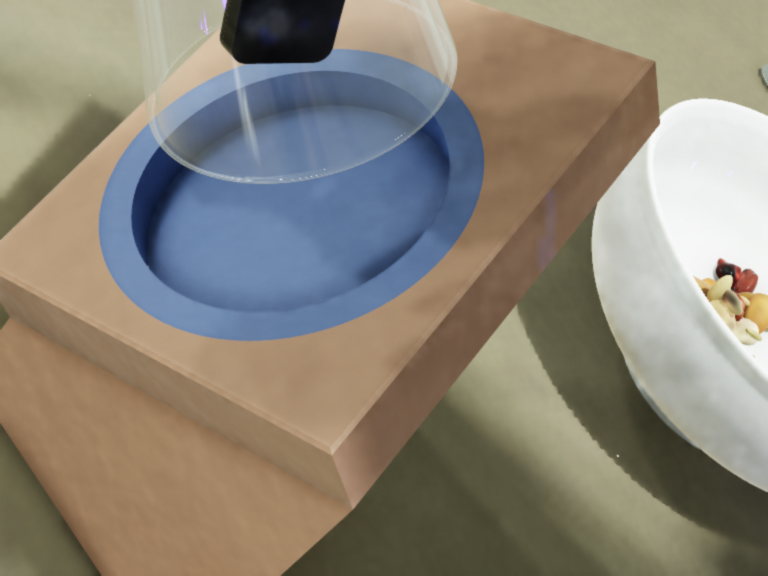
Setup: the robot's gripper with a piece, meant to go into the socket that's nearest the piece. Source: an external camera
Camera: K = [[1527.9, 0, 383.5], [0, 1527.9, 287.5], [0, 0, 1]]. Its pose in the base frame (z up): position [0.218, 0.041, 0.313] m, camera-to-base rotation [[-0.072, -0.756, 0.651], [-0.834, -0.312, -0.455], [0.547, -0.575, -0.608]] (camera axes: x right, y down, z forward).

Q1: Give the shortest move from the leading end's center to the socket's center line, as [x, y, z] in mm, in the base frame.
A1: [-25.1, 4.4, -4.3]

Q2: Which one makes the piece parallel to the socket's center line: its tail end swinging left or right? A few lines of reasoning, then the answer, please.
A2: Leading end at x=301, y=81
10 mm back along its center line: x=293, y=48
If it were straight, that would be at x=292, y=51
The difference has a component of 2.1 px right
At about 4.22 px/mm, that's 2.1 / 4.22 = 0.5 mm
Its tail end leans asin(0.5 / 10) = 3° that way, so its leading end points left
=> left

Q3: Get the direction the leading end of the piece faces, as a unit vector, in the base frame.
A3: [-0.10, -0.67, -0.73]

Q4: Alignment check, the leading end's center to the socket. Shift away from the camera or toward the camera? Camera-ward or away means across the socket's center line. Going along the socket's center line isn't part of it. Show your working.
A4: Leading end at x=301, y=81, socket at x=288, y=183
Gap along the axis ≈ 8.2 mm
Pushed straight in, it lands at x=309, y=106
Its miss has a component of 66.7 px away from the camera
Scale that way ≈ 2.84 px/mm
Offset = 66.7 / 2.84 = 23.5 mm
=> toward

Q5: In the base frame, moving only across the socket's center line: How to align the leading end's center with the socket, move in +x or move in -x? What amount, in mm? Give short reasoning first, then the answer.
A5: Move right ≈ -10.6 mm, along [0.18, -0.70, 0.69]
Move away from the camera ≈ -23.5 mm, along [0.98, 0.13, -0.13]
x: -10.6 × 0.18 + -23.5 × 0.98 = -24.9 mm
=> -x, 24.9 mm

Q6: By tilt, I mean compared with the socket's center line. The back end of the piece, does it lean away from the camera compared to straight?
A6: Yes

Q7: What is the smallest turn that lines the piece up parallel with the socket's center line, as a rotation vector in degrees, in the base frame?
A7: [-2, -4, 4]

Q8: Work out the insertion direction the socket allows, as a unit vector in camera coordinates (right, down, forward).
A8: [0.19, 0.63, 0.75]

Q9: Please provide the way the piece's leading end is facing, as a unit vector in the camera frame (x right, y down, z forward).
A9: [0.17, 0.71, 0.69]

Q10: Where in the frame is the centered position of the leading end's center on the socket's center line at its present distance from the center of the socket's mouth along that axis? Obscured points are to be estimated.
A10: x=280, y=159
